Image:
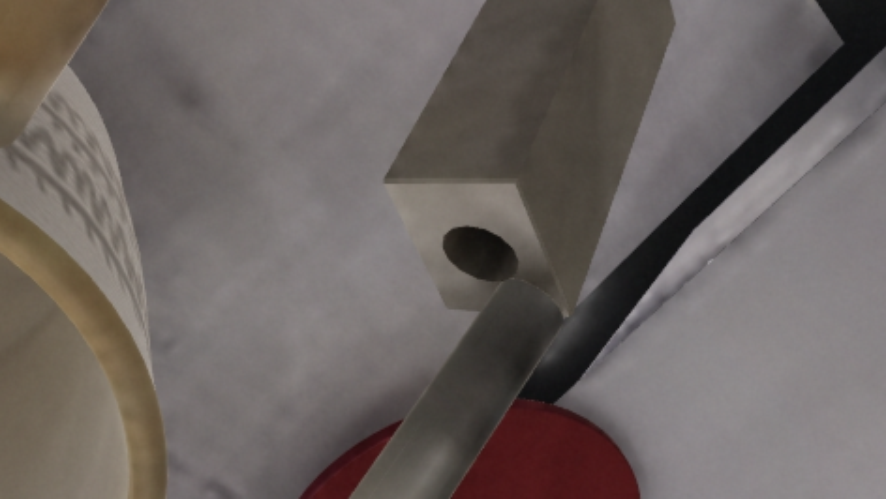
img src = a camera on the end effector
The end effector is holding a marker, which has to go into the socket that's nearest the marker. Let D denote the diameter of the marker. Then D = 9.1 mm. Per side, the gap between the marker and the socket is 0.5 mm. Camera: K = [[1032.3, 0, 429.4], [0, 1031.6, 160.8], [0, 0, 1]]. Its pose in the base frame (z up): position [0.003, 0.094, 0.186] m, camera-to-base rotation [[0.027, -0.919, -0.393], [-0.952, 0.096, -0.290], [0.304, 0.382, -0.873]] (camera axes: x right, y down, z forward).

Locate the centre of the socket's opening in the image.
[480, 254]
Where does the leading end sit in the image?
[534, 299]
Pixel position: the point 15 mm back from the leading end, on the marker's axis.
[466, 399]
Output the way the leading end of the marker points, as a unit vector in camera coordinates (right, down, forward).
[0.56, -0.71, 0.43]
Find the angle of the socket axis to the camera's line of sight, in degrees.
53
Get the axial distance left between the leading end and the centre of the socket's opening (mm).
3
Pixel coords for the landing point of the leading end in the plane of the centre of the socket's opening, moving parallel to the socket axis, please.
[540, 284]
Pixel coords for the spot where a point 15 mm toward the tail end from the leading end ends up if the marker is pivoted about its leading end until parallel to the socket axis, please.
[494, 401]
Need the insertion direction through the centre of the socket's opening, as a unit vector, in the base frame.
[0.37, -0.60, -0.71]
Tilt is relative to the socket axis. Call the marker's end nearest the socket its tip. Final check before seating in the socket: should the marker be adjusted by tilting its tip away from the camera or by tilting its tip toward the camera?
It should be adjusted by tilting its tip 13° away from the camera.
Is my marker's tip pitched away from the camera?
No.
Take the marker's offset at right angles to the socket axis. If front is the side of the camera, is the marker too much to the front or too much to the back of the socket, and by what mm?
Too much to the back, 1 mm.
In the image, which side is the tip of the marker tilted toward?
Right
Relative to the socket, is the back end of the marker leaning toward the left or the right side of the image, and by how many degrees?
Toward the left side, 11 degrees
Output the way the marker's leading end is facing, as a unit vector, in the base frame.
[0.49, -0.73, -0.48]
